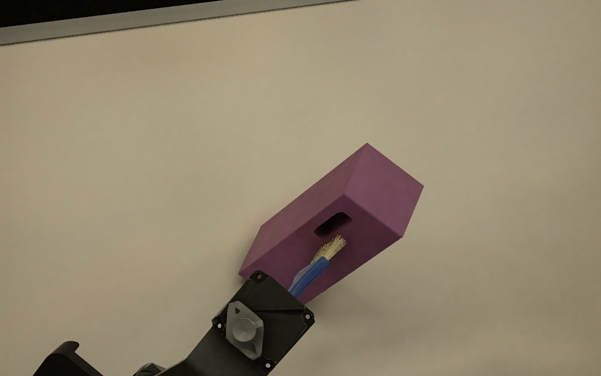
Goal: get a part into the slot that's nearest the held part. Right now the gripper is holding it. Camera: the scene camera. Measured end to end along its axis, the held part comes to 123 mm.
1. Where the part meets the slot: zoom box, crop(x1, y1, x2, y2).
crop(230, 190, 390, 350)
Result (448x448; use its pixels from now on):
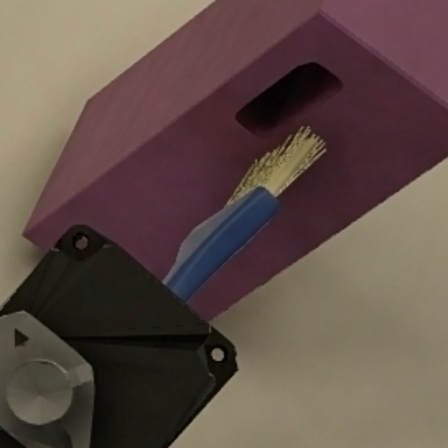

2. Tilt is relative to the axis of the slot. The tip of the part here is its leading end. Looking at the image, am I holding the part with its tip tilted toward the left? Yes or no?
No

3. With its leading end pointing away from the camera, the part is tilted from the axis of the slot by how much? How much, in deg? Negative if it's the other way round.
+3

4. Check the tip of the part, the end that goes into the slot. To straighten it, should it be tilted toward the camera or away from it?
Toward the camera

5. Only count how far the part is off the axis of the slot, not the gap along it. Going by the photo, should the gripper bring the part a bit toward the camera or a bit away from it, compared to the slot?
A bit toward the camera, 11 mm.

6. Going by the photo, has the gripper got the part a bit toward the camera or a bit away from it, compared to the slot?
A bit away from the camera, 11 mm.

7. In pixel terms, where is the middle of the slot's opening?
(288, 101)

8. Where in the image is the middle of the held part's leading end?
(290, 154)

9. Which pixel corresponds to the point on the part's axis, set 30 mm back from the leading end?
(193, 269)

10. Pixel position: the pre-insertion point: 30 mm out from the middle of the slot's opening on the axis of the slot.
(225, 240)

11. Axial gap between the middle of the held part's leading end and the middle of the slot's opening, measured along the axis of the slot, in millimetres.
1 mm

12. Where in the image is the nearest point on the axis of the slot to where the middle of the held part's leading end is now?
(286, 107)

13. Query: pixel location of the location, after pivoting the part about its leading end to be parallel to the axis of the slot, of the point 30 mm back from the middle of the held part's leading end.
(227, 294)

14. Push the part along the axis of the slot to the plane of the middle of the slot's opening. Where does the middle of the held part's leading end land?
(293, 148)
